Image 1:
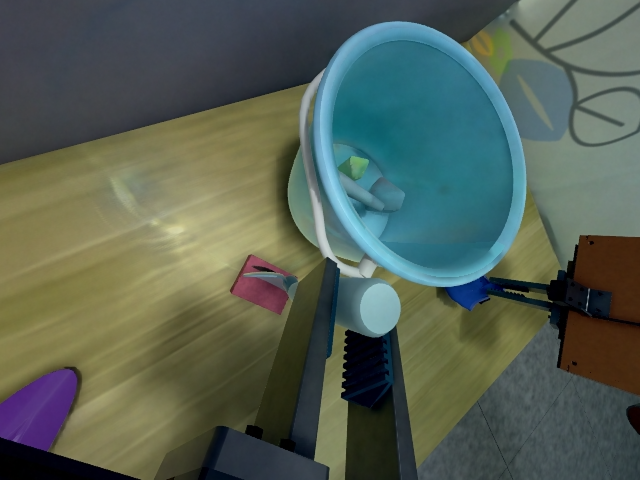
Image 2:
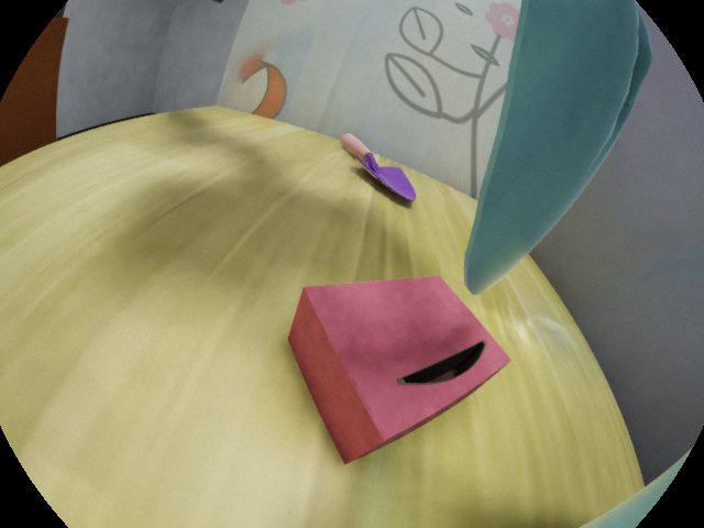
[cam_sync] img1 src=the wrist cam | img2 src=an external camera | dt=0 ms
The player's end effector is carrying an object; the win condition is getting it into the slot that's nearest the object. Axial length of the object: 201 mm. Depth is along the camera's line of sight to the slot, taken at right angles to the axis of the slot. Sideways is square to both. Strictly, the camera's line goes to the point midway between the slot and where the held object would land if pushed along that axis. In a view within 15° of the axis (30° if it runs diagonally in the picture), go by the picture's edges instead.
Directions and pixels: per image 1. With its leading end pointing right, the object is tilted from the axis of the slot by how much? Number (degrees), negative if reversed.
-1
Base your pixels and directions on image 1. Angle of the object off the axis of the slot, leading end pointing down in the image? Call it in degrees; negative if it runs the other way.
4
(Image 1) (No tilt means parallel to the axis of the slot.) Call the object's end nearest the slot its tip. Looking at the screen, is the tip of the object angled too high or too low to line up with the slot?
Too low
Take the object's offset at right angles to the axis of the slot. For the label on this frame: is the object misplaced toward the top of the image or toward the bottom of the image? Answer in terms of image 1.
Bottom
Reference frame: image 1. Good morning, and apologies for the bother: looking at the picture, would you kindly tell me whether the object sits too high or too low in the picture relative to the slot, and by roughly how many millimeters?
Too low, by 8.7 mm
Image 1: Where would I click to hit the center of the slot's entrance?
(270, 272)
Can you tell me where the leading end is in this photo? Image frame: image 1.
(268, 281)
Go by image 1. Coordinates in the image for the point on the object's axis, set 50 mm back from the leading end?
(280, 282)
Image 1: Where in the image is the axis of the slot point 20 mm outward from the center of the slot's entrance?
(274, 273)
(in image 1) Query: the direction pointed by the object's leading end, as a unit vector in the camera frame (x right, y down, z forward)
[-0.40, 0.13, 0.91]
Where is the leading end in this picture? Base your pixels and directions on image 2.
(476, 292)
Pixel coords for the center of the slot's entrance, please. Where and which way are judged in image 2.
(456, 365)
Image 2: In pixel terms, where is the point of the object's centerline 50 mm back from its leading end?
(587, 137)
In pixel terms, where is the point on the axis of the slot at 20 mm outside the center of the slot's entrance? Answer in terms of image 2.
(498, 321)
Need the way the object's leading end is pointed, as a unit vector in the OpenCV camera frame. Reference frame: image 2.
[-0.37, 0.72, 0.58]
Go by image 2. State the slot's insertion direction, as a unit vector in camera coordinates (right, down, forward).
[-0.34, 0.77, 0.54]
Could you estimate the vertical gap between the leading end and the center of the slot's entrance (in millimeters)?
20.1 mm
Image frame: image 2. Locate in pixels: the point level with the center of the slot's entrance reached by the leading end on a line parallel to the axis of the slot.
(439, 338)
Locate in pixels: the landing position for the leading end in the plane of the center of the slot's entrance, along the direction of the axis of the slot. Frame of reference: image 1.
(265, 280)
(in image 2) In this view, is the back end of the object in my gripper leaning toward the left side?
No
